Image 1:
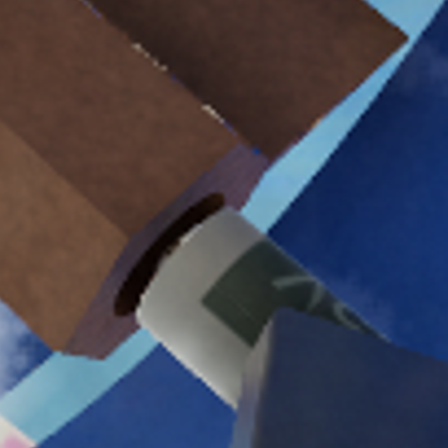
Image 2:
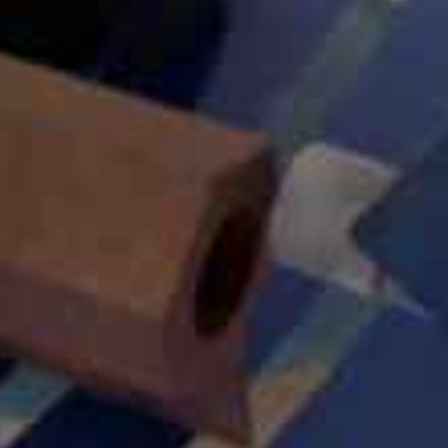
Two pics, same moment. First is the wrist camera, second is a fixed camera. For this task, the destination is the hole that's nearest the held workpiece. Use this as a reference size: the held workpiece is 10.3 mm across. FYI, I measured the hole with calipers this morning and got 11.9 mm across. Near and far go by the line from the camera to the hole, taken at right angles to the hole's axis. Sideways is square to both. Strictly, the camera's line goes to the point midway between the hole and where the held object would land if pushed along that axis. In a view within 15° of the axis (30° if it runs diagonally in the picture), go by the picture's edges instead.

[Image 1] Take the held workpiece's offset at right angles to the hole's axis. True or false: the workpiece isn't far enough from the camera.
True
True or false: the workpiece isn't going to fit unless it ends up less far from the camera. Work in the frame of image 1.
False
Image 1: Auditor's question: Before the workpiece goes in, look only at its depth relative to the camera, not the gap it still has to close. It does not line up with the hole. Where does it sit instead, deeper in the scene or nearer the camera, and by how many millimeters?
Nearer the camera, 7.4 mm
